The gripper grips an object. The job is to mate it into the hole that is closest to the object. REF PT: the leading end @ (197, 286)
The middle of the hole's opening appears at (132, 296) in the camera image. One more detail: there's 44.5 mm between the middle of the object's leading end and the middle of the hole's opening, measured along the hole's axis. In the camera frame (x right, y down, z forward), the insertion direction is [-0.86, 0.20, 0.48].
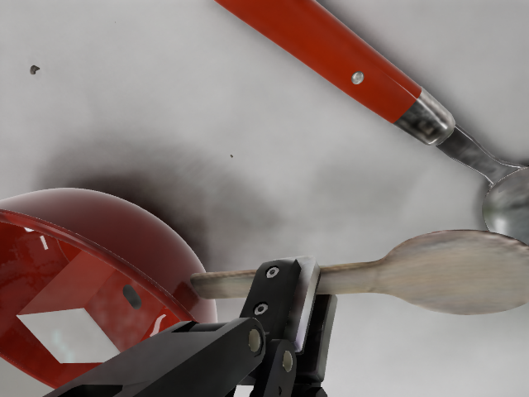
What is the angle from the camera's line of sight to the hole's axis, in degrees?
43 degrees
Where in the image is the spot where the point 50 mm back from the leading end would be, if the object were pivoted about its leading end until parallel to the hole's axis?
(297, 274)
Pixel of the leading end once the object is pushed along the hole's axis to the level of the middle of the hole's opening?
(127, 295)
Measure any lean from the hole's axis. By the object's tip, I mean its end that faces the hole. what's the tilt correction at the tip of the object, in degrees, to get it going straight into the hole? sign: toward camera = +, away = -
+3°
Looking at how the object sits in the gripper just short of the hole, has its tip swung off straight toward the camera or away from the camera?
Its tip has swung 3° away from the camera.
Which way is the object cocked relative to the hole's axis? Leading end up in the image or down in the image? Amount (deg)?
Up, 3 degrees
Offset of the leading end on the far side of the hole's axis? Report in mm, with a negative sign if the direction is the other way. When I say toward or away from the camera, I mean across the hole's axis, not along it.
-3.4
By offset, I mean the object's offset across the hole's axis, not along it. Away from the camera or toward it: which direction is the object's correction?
Away from the camera.
